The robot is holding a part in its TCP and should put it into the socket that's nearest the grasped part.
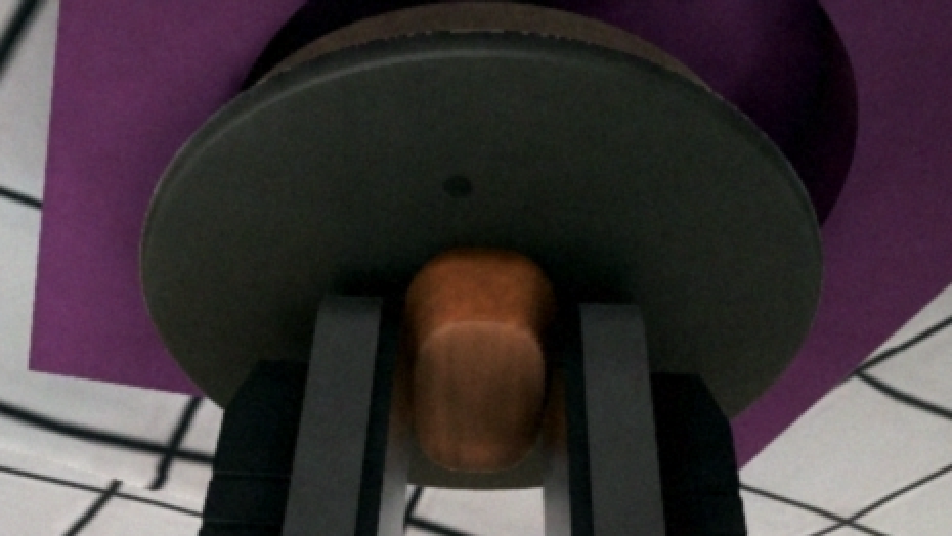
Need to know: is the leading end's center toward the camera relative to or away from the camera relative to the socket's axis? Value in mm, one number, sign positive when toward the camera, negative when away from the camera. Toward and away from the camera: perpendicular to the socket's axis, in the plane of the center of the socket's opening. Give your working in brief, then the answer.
Leading end at (481, 233), socket at (540, 198)
Gap along the axis ≈ 3.3 mm
Pushed straight in, it lands at (479, 209)
Its miss has a component of 2.8 px away from the camera
Scale that way ≈ 7.17 px/mm
Offset = 2.8 / 7.17 = 0.4 mm
Answer: -0.4

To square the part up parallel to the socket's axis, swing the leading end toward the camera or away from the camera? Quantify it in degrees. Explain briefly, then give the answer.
Leading end at (481, 233)
20 mm back along its center line: (478, 401)
If it were straight, that would be at (498, 402)
The difference has a component of 2.6 px toward the camera
At about 6.5 px/mm, that's 2.6 / 6.5 = 0.4 mm
Its rear end leans asin(0.4 / 20) = 1° that way, so its leading end points away from the camera
Answer: Toward, 1°

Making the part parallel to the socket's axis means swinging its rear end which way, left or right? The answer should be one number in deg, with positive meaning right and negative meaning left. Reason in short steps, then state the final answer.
Leading end at (481, 233)
20 mm back along its center line: (478, 401)
If it were straight, that would be at (498, 402)
The difference has a component of 19.4 px left
At about 11.59 px/mm, that's 19.4 / 11.59 = 1.7 mm
Its rear end leans asin(1.7 / 20) = 5° that way, so its leading end points right
Answer: 5
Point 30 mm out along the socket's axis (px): (579, 458)
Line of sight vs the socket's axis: 45°
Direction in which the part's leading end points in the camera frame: [0.02, -0.80, 0.60]
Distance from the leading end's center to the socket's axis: 6.2 mm
